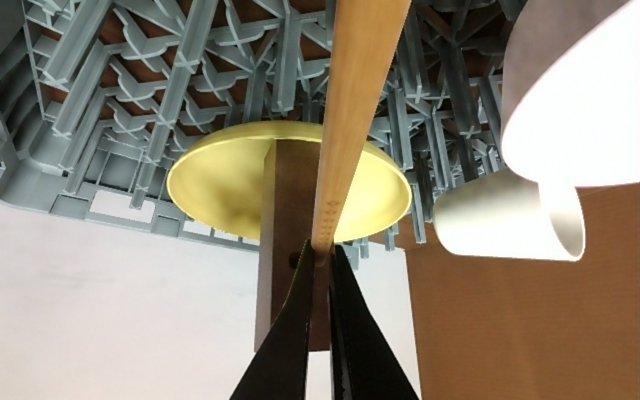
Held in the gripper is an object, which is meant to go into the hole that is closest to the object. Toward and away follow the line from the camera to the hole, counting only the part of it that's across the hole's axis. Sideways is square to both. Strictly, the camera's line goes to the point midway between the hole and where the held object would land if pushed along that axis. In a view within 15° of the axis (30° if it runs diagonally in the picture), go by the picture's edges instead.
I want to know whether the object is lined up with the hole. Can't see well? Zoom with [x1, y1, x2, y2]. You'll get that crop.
[260, 230, 360, 330]
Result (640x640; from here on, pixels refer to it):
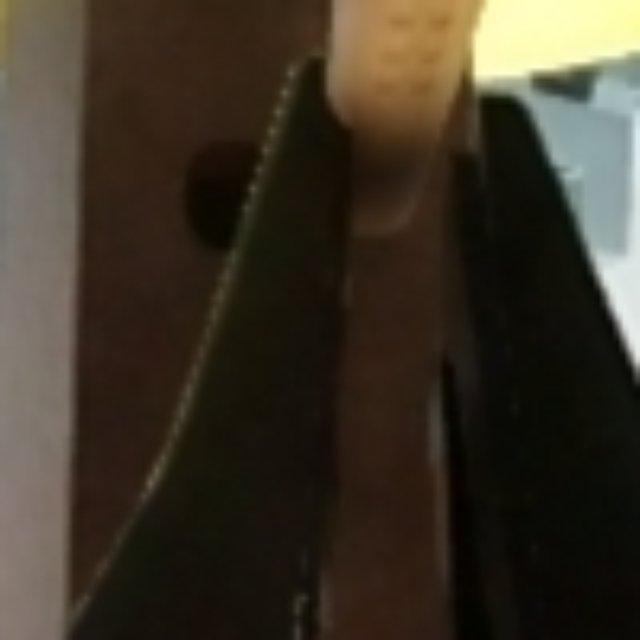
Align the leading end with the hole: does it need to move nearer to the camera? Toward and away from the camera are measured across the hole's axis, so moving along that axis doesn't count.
Yes
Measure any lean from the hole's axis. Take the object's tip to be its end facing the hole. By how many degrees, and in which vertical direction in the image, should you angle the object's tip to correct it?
10.6° up
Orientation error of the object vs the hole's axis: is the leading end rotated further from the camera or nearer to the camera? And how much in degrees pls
17.7 degrees further
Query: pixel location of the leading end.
(366, 191)
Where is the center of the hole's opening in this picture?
(237, 195)
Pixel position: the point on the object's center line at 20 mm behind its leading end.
(382, 119)
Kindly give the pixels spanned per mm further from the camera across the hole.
11.4
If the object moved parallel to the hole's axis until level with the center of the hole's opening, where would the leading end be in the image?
(280, 239)
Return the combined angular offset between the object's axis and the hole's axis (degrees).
20.5
